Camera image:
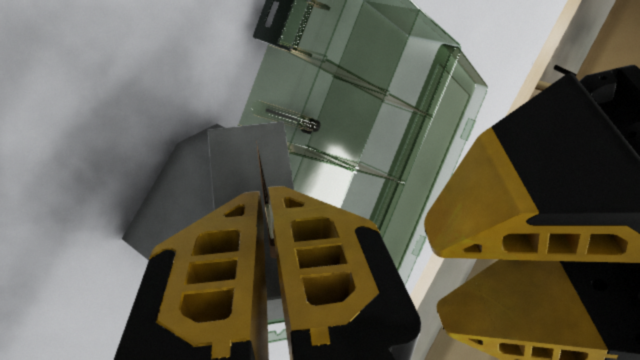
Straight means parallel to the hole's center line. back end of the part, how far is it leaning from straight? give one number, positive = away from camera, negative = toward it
-14°
